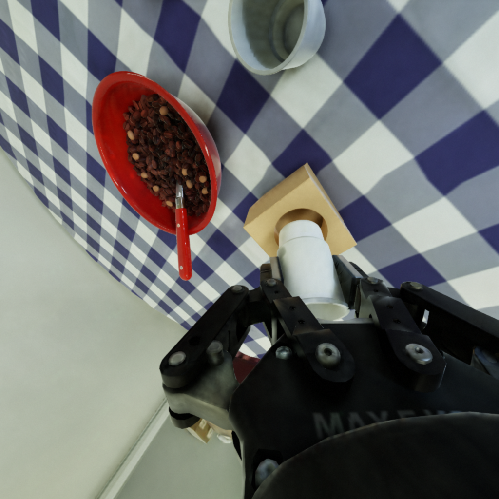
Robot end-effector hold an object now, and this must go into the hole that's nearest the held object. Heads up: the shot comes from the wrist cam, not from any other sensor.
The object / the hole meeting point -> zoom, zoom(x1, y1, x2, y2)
zoom(220, 120, 430, 330)
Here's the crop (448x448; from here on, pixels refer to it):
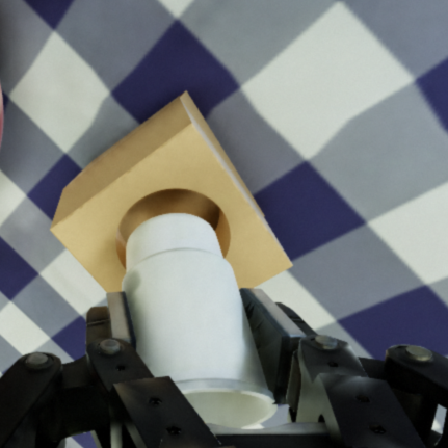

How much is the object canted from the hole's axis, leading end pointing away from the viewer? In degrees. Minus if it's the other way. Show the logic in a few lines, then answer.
If it were straight, the object would be seen about 26° from end-on
It's seen about 52° from end-on
Its back end leans 52 - 26 = 26° away from the viewer, so its leading end points toward the viewer
Answer: -26

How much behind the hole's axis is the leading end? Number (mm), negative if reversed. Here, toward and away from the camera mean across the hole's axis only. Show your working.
Leading end at (169, 236), hole at (172, 242)
Gap along the axis ≈ 6.4 mm
Pushed straight in, it lands at (167, 229)
Its miss has a component of 13.4 px toward the viewer
Scale that way ≈ 2.28 px/mm
Offset = 13.4 / 2.28 = 5.9 mm
Answer: -5.9

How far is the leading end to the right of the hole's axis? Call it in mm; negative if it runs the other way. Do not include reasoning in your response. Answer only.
-0.7

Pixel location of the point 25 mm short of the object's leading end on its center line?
(177, 291)

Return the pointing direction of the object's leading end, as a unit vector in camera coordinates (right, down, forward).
[0.00, -0.83, 0.56]

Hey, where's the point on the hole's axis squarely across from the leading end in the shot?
(173, 249)
